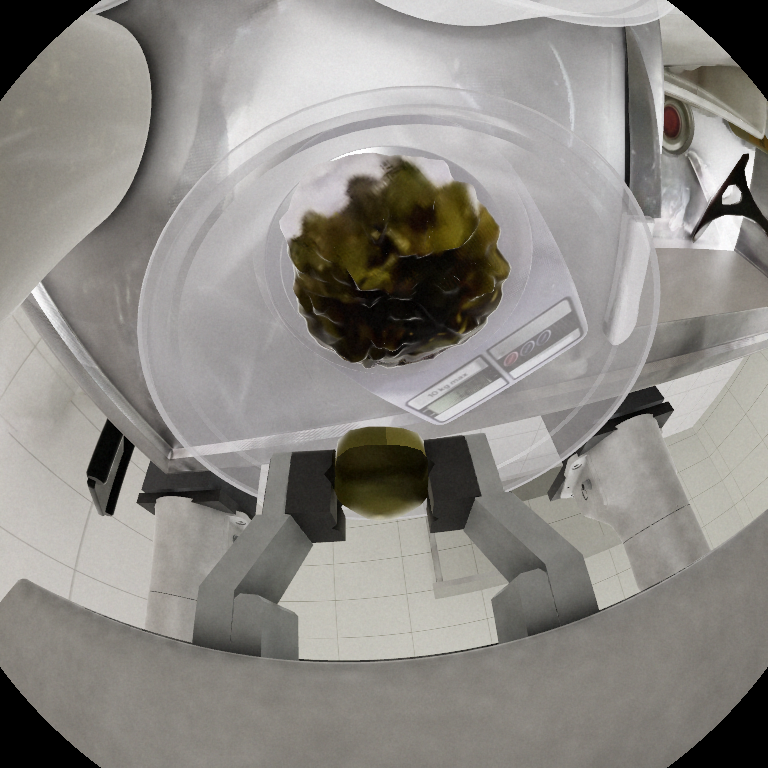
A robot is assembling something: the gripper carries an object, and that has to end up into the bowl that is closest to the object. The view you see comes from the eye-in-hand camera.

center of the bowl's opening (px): [424, 415]
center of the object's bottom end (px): [379, 461]
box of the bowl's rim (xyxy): [150, 107, 652, 517]
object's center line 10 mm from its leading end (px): [381, 494]
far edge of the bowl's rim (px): [430, 513]
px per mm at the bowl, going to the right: 3.6
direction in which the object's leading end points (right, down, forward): [-0.06, -0.61, 0.79]
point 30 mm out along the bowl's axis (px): [445, 516]
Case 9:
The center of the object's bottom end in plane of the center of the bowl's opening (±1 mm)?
no
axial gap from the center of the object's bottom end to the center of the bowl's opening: 14.1 mm
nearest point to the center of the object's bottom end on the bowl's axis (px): [433, 458]
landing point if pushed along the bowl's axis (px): [374, 416]
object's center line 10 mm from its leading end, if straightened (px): [383, 497]
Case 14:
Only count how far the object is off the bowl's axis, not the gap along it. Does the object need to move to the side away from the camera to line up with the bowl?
Yes
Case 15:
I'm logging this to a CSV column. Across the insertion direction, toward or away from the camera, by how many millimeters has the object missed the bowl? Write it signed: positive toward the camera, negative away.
3.1
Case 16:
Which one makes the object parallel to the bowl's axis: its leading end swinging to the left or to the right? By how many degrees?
1° left
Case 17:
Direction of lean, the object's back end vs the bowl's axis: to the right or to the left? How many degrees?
1° left
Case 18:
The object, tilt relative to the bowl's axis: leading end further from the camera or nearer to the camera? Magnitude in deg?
8° further
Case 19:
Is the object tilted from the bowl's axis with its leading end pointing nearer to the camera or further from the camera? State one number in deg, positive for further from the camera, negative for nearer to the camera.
8
